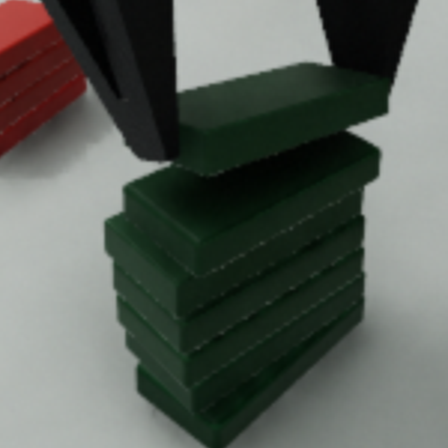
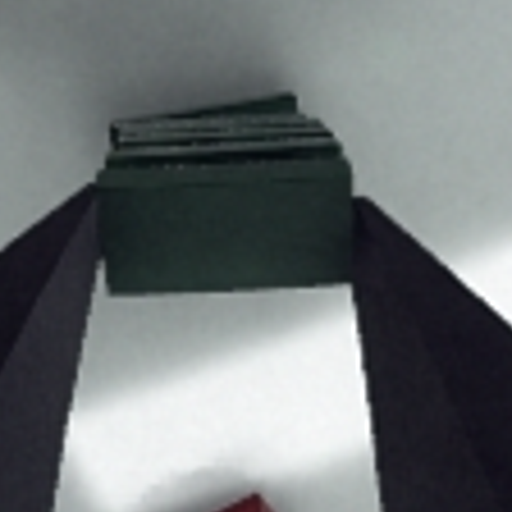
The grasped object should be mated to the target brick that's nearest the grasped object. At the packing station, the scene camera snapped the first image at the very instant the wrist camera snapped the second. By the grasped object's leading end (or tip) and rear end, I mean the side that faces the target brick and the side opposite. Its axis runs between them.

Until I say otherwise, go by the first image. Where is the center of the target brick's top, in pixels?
(260, 164)
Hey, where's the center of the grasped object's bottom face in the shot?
(265, 129)
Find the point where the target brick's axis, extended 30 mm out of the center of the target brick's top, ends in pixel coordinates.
(266, 5)
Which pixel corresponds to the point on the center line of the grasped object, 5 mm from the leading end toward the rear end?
(264, 101)
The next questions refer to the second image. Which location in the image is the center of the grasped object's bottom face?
(226, 218)
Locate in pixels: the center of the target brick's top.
(225, 209)
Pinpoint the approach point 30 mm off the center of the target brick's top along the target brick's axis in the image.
(243, 270)
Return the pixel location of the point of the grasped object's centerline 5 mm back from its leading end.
(226, 233)
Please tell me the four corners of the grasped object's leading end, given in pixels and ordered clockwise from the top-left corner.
(96, 168), (349, 156), (349, 263), (113, 275)
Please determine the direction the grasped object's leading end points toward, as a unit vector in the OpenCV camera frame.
[-0.06, -0.36, 0.93]
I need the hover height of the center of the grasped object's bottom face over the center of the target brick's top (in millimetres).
7.1 mm
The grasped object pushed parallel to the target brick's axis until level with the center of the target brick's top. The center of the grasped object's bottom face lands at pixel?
(223, 206)
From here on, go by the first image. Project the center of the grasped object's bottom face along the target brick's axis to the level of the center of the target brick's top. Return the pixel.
(263, 164)
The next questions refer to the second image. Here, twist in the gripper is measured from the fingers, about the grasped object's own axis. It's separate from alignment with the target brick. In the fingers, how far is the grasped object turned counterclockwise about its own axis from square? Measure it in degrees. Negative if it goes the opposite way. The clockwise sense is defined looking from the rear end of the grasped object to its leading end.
6.1
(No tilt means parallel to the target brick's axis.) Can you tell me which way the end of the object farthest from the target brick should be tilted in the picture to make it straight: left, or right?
Right
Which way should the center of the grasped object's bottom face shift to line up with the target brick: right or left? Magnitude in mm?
right, 0.3 mm
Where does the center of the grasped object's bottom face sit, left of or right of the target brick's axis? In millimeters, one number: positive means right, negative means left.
-0.3
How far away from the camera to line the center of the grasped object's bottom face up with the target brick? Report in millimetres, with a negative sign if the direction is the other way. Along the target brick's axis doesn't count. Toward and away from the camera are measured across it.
0.6
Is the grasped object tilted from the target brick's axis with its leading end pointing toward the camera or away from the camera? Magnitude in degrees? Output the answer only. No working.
toward, 10.3°
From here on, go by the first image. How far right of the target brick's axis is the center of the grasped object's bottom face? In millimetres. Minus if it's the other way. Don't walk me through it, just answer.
0.6
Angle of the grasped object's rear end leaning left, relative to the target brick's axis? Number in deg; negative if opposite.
3.2
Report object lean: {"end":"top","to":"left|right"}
{"end":"top","to":"left"}
